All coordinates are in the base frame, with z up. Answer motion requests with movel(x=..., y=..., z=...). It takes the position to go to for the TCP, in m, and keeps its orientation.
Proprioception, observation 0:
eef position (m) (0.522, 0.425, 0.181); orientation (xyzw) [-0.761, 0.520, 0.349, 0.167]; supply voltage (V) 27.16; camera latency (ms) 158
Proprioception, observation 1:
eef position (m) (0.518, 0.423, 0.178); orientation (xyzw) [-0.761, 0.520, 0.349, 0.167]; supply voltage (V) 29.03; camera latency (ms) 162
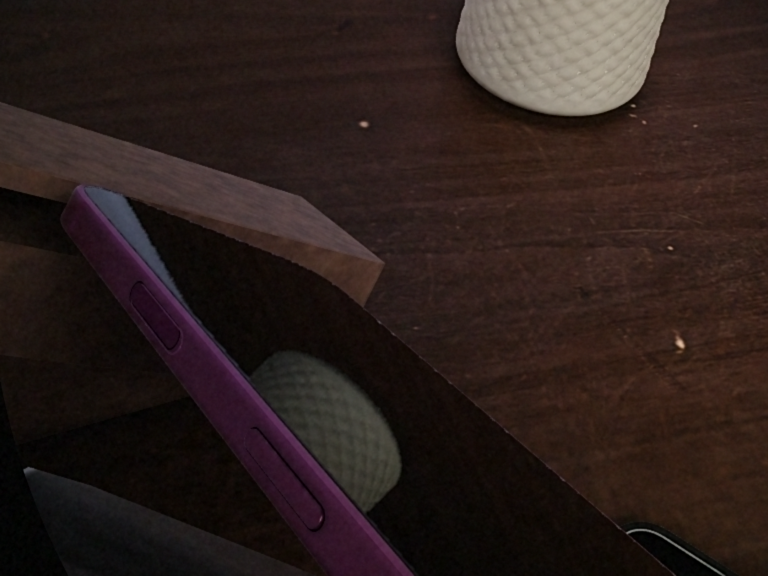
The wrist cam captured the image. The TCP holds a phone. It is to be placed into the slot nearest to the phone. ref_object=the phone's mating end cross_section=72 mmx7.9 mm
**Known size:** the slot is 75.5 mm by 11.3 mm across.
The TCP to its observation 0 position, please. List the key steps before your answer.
Now at (0.518, 0.423, 0.178)
Move by (0.004, 0.002, 0.003)
x: 0.518 + 0.004 = 0.522
y: 0.423 + 0.002 = 0.425
z: 0.178 + 0.003 = 0.181
Answer: movel(x=0.522, y=0.425, z=0.181)
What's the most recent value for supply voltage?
29.03 V
